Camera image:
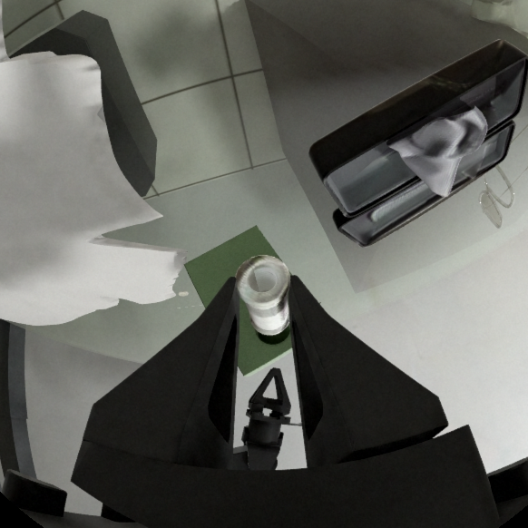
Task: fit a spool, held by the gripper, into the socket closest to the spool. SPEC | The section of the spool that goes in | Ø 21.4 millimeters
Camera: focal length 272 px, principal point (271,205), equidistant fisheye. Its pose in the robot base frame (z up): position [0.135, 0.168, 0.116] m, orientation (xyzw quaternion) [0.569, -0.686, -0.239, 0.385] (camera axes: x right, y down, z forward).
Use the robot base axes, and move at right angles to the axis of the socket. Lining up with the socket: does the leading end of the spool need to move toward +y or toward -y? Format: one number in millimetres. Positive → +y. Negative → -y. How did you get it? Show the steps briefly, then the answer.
Move to the right ≈ -0.5 mm, along [0.00, -0.97, 0.26]
Move toward the bottom of the picture ≈ -0.1 mm, along [0.00, 0.26, 0.97]
y: -0.5 × -0.97 + -0.1 × 0.26 = 0.5 mm
Final answer: 0.5

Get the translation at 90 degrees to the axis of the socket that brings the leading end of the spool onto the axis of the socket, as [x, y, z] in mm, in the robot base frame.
[0.0, 0.4, -0.3]

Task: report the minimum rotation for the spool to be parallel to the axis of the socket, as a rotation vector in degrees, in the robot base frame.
[0, -4, 0]

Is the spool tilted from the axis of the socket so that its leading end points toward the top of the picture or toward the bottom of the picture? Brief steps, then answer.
Leading end at (270,316)
30 mm back along its center line: (265,297)
If it were straight, that would be at (266,301)
The difference has a component of 4.0 px toward the top of the picture
At about 2.14 px/mm, that's 4.0 / 2.14 = 1.9 mm
Its back end leans asin(1.9 / 30) = 4° that way, so its leading end points toward the bottom of the picture
Final answer: down

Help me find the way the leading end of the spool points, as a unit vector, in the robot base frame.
[-1.00, 0.00, 0.06]
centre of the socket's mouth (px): (272,327)
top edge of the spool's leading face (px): (270,298)
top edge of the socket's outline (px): (272,310)
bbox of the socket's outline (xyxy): [254, 310, 290, 344]
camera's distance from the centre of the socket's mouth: 18.2 cm
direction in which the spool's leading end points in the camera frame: [0.07, 0.64, 0.76]
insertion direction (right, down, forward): [0.06, 0.60, 0.80]

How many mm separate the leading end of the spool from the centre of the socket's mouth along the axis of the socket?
Can't tell exactly from nearly end-on: about 18 to 37 mm. A look from the side would settle it.
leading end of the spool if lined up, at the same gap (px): (269,316)
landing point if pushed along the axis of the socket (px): (273,327)
